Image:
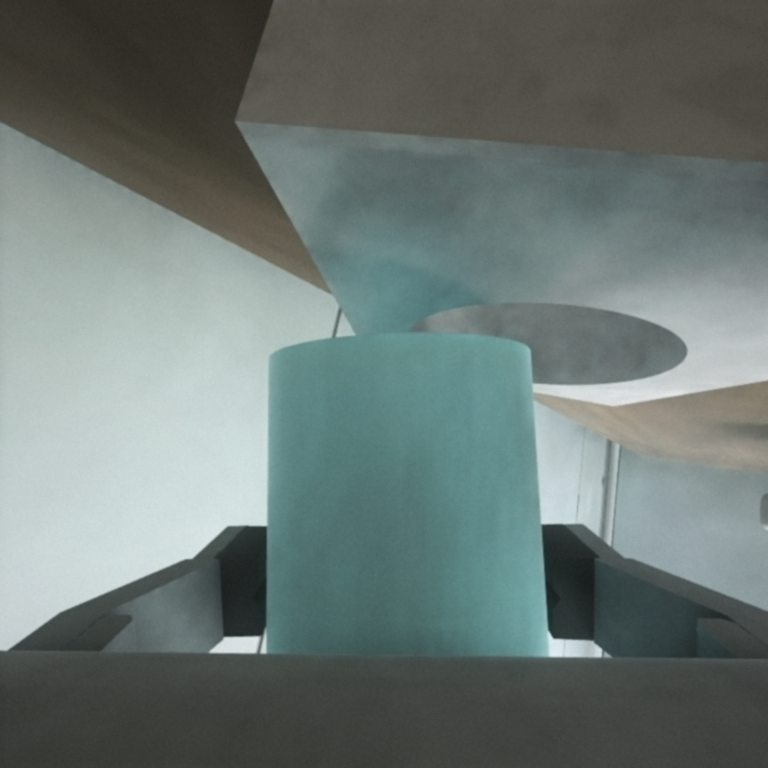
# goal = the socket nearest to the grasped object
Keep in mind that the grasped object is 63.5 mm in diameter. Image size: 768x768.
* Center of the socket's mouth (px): [523, 355]

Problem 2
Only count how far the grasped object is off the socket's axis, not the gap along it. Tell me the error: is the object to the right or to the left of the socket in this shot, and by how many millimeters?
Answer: To the left, 32.3 millimeters

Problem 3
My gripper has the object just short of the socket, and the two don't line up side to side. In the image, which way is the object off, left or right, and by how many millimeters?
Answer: Left, 32.3 mm
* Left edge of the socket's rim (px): [408, 340]
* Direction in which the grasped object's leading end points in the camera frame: [-0.02, -1.00, 0.08]
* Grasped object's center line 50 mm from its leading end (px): [402, 560]

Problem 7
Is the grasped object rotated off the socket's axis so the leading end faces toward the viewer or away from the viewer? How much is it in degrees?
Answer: Toward, 6.9 degrees

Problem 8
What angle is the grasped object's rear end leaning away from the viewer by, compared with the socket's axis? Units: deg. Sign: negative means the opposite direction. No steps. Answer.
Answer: 6.9
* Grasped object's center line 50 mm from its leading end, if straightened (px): [356, 562]
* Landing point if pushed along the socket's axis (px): [403, 329]

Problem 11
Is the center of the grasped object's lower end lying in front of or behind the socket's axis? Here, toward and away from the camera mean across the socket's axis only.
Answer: In front

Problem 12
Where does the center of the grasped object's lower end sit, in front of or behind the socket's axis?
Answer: In front
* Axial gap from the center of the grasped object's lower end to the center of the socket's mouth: 9.1 mm

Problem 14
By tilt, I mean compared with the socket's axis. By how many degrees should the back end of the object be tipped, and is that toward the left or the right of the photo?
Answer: 11.6°, toward the left.
